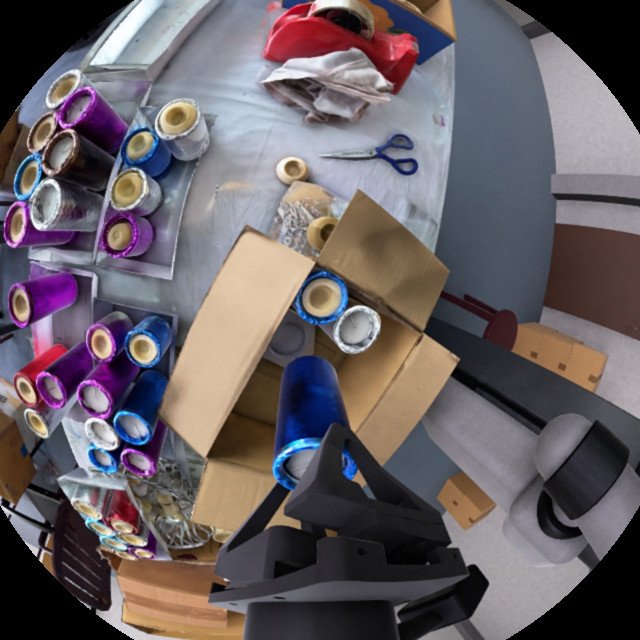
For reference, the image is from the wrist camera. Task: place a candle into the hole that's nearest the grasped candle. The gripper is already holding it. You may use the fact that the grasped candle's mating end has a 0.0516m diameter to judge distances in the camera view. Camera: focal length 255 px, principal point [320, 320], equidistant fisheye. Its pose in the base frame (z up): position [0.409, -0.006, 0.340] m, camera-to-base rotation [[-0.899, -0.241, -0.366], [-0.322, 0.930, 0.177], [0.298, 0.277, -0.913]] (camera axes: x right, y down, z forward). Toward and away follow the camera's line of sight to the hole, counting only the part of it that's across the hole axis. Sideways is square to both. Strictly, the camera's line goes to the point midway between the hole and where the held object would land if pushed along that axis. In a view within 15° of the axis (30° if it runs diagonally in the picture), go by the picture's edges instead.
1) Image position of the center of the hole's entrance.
[288, 340]
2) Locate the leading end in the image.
[309, 379]
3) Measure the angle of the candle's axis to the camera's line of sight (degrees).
31.7 degrees
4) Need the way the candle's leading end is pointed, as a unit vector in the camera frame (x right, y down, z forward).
[-0.07, -0.32, 0.95]
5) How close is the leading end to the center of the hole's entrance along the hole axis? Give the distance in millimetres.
Hard to tell from this far: about 85 to 120 mm. A closer look would settle it.
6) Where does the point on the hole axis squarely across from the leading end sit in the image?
[309, 380]
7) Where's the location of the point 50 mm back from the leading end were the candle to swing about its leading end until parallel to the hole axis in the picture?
[326, 409]
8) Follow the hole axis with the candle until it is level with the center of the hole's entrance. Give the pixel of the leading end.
[288, 339]
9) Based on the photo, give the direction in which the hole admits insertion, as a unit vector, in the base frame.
[0.00, 0.00, -1.00]
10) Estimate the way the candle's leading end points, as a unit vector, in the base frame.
[-0.21, -0.10, -0.97]
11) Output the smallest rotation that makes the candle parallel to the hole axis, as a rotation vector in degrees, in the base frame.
[6, -12, 0]
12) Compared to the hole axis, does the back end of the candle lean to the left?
yes
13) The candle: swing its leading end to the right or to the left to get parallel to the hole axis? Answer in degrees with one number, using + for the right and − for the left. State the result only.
-12.7
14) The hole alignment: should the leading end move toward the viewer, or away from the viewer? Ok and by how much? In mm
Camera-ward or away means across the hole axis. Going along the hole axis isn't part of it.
away, 2 mm
